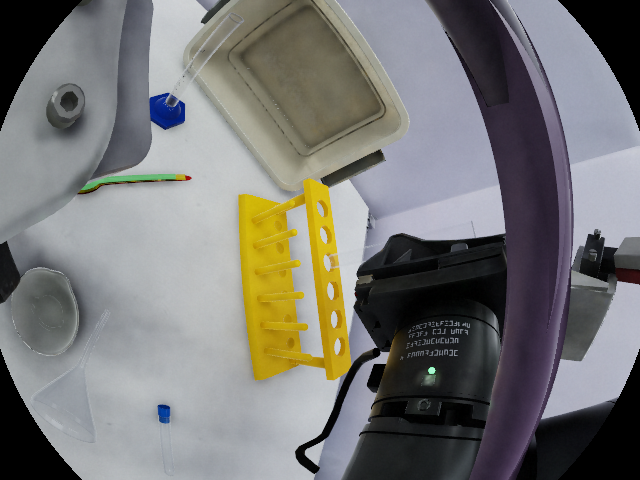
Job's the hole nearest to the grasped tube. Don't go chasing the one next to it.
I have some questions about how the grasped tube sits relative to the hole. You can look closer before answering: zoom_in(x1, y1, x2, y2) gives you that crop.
zoom_in(280, 210, 380, 310)
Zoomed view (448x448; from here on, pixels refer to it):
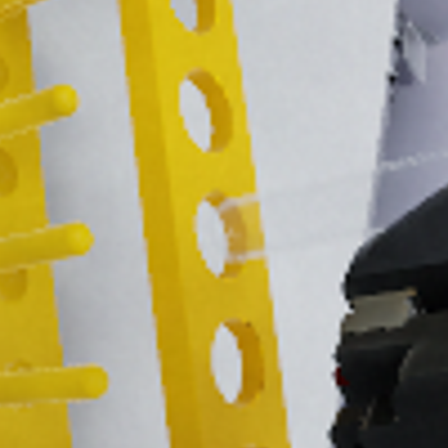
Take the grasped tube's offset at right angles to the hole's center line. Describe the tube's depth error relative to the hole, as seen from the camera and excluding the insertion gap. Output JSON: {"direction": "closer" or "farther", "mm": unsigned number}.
{"direction": "closer", "mm": 8.9}
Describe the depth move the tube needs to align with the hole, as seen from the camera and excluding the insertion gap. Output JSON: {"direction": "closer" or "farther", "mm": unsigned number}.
{"direction": "farther", "mm": 8.9}
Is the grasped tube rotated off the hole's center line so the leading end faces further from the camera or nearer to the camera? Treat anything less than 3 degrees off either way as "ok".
ok
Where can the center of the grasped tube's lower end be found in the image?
[212, 234]
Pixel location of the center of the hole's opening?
[223, 235]
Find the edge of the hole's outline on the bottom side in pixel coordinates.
[232, 278]
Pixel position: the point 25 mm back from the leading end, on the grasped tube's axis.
[300, 216]
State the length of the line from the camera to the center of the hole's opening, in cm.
26.0 cm
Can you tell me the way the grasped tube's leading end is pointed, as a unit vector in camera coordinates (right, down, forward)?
[-0.78, 0.22, 0.59]
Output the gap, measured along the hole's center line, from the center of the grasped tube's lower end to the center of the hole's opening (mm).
2.9
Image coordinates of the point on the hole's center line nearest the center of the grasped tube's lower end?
[233, 233]
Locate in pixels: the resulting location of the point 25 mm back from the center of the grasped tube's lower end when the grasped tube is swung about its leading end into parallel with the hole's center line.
[301, 216]
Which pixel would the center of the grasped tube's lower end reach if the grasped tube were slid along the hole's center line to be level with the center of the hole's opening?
[203, 236]
